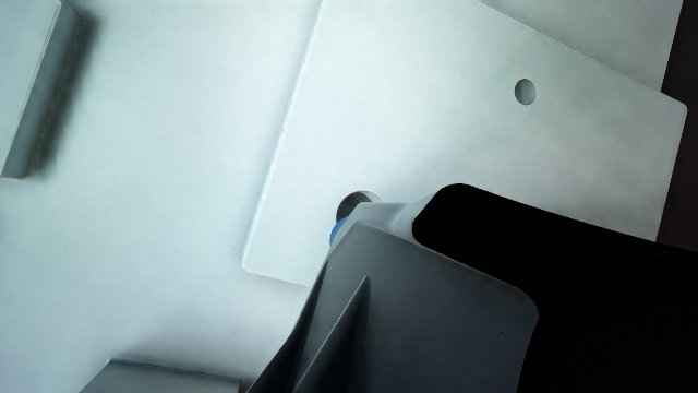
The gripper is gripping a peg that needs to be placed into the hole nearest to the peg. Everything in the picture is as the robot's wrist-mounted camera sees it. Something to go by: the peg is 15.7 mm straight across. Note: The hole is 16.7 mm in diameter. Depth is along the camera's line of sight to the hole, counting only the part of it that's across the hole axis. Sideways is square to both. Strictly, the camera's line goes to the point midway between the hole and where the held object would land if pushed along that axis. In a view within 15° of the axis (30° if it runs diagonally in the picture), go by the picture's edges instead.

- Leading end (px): (354, 240)
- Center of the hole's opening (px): (363, 217)
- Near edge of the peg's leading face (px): (331, 230)
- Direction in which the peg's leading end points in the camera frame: [-0.25, 0.05, 0.97]
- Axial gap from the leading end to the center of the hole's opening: 1.2 mm
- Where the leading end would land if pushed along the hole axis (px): (353, 240)
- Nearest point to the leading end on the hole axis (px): (364, 218)
